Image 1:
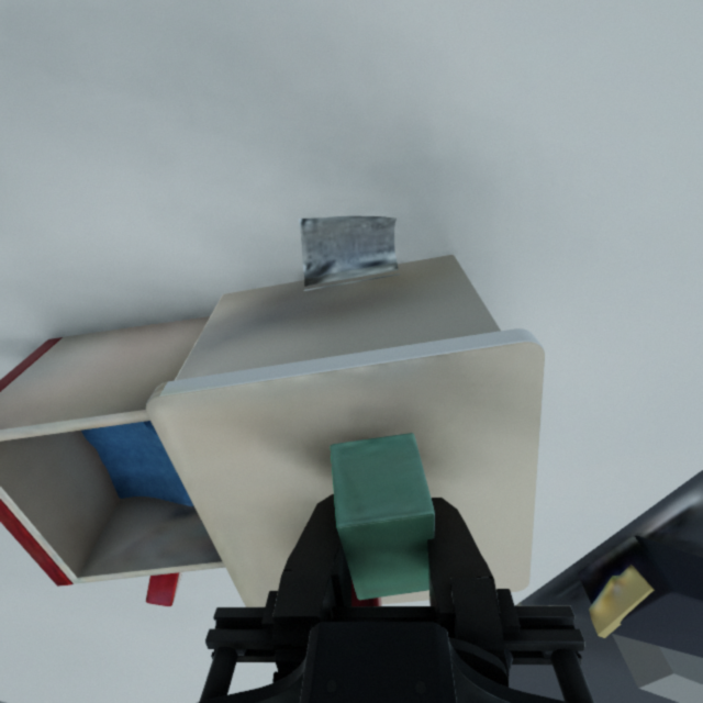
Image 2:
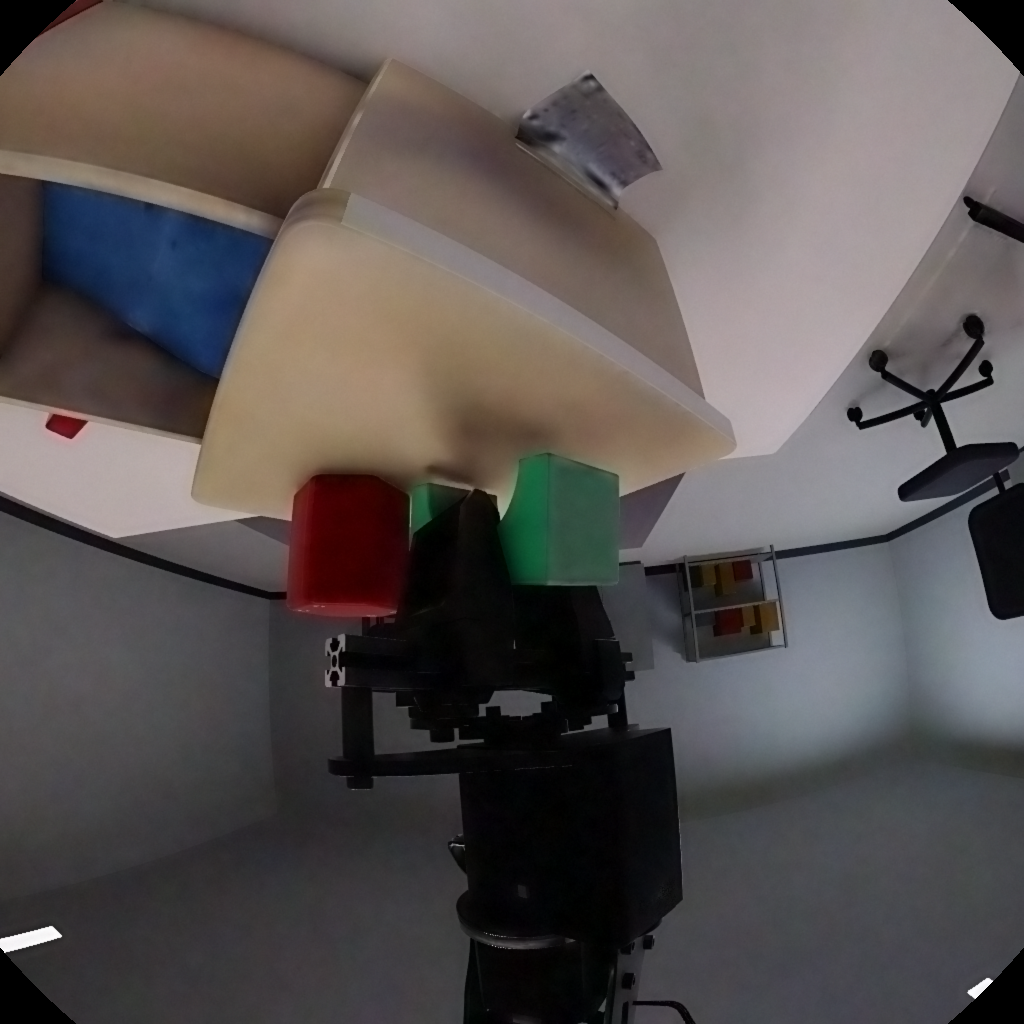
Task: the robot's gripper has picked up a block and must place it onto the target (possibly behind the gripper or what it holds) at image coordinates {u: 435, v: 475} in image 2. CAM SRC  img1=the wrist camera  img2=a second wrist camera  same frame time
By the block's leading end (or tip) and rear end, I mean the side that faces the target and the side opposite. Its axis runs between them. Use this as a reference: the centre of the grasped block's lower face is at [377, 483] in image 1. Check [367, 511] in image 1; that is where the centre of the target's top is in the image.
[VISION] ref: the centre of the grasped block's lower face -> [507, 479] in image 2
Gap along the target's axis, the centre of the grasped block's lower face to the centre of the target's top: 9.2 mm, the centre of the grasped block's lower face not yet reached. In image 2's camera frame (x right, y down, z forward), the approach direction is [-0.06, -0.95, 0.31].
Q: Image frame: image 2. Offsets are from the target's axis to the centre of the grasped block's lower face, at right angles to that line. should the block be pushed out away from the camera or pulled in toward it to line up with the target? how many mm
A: pushed out away from the camera, 17.3 mm

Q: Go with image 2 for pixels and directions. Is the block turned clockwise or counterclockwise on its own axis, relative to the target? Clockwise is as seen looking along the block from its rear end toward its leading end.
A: clockwise

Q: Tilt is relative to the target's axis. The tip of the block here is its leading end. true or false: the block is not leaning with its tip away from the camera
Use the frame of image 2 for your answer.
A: true

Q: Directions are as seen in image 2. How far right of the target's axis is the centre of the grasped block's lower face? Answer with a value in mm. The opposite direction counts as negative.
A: 22.2

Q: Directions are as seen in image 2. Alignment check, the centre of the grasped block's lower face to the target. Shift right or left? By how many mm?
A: left, 22.2 mm
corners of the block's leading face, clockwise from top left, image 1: [329, 442], [413, 429], [416, 515], [349, 525]
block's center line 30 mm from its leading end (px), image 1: [389, 561]
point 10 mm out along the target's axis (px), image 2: [435, 504]
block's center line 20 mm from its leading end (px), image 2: [505, 548]
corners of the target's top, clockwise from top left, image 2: [295, 192], [746, 452], [475, 550], [188, 503]
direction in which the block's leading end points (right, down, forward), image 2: [0.02, -0.99, 0.15]
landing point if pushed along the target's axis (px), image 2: [505, 451]
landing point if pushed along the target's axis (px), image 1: [376, 465]

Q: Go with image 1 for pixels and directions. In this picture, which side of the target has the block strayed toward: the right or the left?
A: It has strayed toward the right.

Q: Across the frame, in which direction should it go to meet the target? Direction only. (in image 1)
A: left

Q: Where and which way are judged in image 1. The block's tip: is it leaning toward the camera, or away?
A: toward
